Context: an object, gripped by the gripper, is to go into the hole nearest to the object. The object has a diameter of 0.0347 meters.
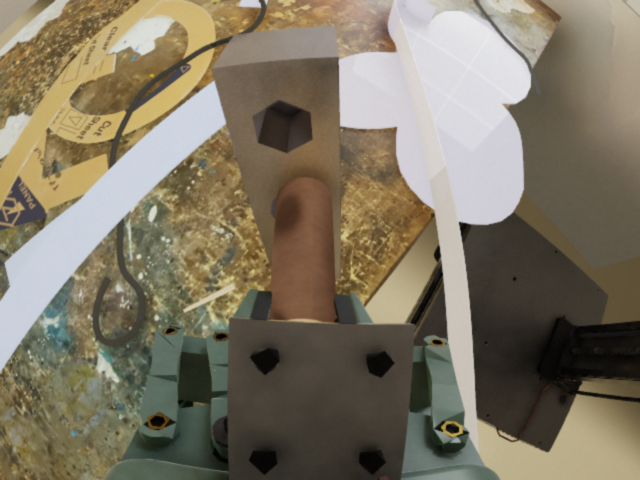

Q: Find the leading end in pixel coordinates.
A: (304, 193)
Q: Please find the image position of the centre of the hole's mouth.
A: (296, 210)
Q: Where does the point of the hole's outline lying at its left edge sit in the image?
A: (269, 208)
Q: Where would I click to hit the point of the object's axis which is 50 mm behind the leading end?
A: (303, 260)
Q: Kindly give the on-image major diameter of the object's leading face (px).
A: 49 px
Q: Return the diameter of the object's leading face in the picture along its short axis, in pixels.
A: 33 px
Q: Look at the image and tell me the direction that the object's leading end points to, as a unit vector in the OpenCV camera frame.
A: [-0.01, -0.82, 0.57]
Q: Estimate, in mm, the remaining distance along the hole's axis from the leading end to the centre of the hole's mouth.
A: 5 mm
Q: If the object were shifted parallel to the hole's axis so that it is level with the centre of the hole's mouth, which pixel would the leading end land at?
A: (304, 188)
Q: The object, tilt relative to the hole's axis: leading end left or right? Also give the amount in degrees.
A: left, 1°
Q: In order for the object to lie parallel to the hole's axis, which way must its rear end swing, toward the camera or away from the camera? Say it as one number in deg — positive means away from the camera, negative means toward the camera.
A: -1
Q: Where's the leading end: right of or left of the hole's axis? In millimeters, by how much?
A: right, 5 mm
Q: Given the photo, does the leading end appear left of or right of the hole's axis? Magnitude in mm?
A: right, 5 mm
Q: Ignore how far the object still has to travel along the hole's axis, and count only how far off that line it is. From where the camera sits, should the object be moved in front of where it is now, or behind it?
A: behind
